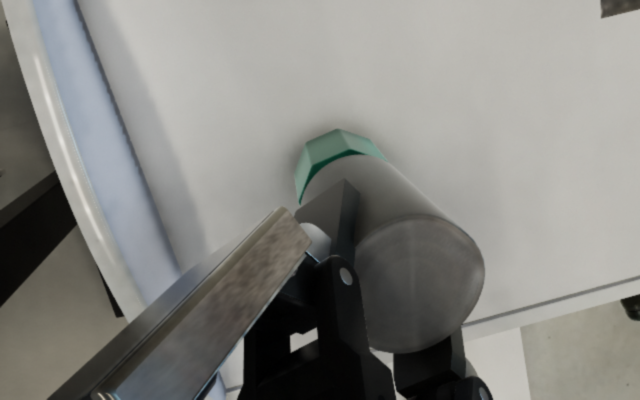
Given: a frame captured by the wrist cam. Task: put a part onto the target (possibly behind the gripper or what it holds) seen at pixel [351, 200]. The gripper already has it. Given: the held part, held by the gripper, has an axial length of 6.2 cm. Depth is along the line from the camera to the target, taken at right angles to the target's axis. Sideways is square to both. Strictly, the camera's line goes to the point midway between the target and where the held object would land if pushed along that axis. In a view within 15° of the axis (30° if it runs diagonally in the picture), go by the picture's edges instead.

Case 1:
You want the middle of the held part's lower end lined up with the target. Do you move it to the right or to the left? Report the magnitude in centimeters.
0.0 cm
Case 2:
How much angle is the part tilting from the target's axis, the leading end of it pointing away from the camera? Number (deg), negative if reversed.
-4
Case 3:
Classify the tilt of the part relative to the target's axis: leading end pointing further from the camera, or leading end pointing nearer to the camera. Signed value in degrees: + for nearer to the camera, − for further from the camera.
4
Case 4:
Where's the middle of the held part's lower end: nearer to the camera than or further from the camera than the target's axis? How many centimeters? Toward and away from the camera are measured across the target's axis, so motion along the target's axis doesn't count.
further, 0.3 cm
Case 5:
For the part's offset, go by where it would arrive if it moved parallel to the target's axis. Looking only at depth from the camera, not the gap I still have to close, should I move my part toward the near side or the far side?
Toward the near side.
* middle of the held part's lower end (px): [355, 208]
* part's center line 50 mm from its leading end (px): [396, 268]
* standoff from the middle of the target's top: 0.3 cm
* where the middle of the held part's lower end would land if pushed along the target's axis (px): [354, 205]
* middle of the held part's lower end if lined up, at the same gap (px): [352, 202]
